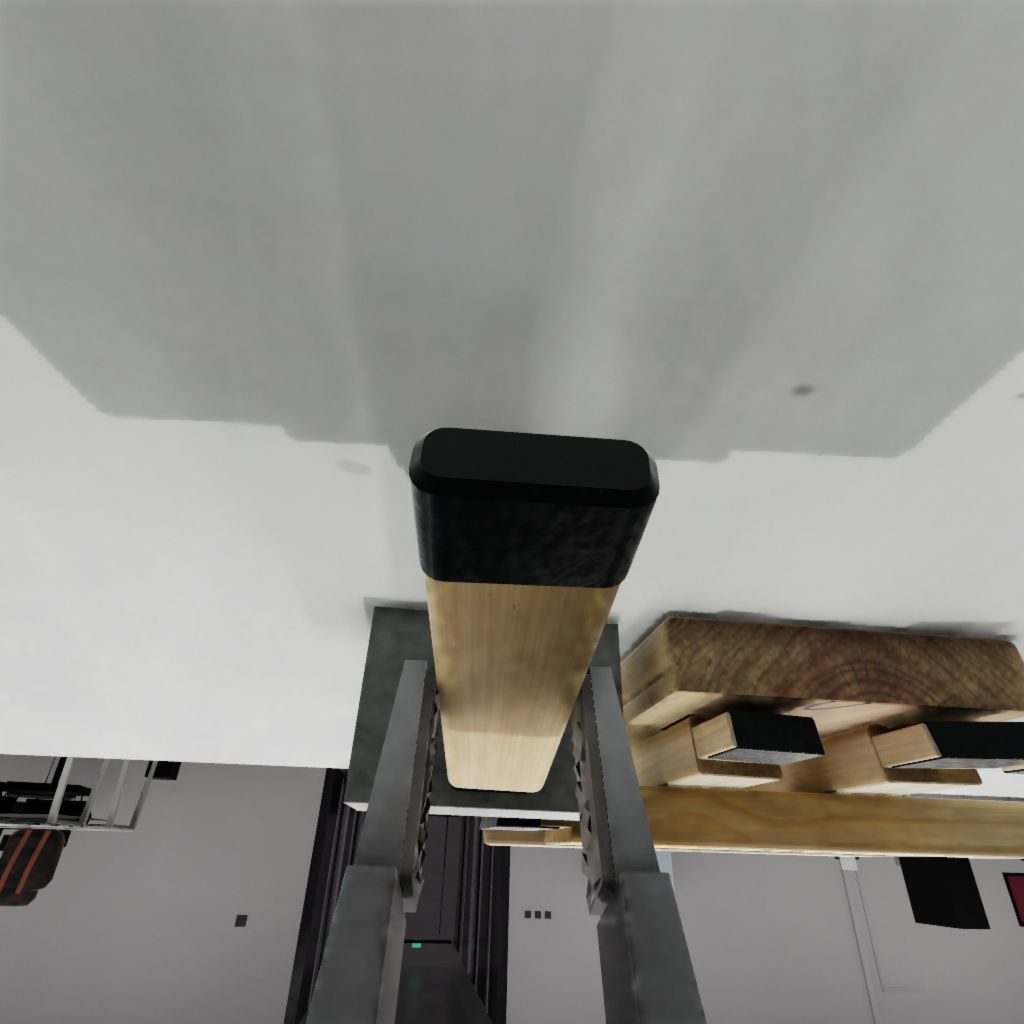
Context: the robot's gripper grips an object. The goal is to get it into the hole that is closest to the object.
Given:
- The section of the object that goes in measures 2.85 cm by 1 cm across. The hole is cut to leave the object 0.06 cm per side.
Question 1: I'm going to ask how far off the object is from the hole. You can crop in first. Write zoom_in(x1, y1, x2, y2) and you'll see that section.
zoom_in(370, 630, 600, 860)
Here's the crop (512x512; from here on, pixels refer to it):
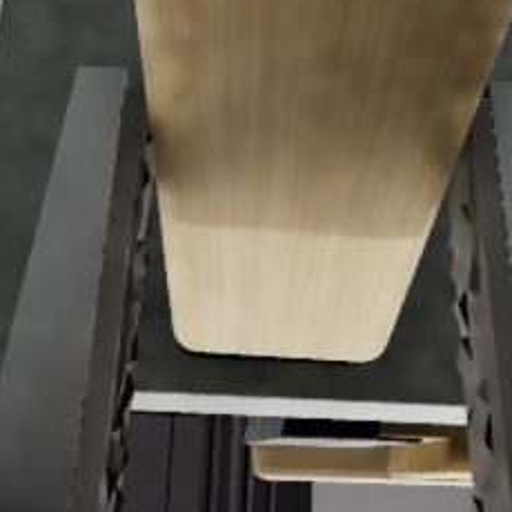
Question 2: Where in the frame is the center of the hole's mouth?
[280, 318]
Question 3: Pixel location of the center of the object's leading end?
[281, 320]
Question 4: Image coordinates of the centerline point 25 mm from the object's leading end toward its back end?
[288, 263]
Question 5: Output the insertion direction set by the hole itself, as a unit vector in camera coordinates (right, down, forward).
[-0.12, 0.50, 0.86]
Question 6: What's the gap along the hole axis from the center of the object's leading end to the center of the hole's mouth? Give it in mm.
Hard to tell when looking along the axis: about 2 to 23 mm. A side view would help.
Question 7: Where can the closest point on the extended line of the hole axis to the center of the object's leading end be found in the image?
[287, 308]
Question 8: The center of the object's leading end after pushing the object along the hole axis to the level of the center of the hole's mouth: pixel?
[273, 329]
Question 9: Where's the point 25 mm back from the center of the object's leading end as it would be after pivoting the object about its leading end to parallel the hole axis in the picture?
[301, 295]
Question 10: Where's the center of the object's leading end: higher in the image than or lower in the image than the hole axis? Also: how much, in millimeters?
lower, 1.4 mm
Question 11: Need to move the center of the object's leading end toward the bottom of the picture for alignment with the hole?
no
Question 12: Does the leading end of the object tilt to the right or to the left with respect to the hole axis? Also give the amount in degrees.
right, 3.5°
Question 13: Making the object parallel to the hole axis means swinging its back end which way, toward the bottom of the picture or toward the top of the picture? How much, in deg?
down, 8.0°
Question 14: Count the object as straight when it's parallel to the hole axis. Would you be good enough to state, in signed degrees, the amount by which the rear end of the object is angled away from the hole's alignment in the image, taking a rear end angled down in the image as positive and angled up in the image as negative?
-8.0°
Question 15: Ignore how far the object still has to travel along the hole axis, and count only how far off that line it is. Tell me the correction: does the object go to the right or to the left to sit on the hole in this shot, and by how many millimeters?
To the right, 0.9 millimeters
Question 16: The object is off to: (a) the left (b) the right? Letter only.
a
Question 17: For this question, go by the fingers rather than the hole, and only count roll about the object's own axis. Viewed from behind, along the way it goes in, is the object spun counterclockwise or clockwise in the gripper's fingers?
clockwise
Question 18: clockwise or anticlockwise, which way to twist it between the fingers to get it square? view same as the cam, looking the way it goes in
anticlockwise
